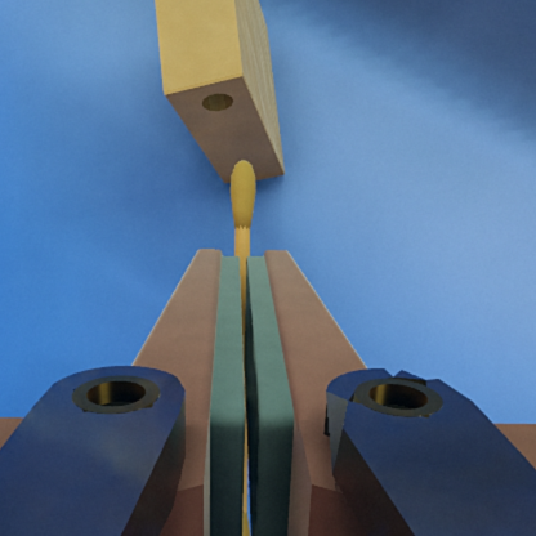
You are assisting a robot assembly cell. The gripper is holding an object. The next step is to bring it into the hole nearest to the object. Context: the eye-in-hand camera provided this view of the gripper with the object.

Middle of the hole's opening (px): [217, 102]
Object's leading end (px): [243, 161]

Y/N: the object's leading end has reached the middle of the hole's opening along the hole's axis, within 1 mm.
No
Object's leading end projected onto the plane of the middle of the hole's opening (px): [236, 96]
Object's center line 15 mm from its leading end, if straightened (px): [251, 237]

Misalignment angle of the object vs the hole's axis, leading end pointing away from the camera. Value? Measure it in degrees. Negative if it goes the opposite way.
0

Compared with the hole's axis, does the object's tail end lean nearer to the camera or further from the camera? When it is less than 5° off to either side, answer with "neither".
neither

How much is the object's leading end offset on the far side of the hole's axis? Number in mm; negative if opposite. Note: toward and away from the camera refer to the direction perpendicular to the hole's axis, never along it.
-1.4

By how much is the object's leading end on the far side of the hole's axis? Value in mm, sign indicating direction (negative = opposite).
-1.4

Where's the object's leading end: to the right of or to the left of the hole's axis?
Right

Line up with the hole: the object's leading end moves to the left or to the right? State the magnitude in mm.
3.6 mm left
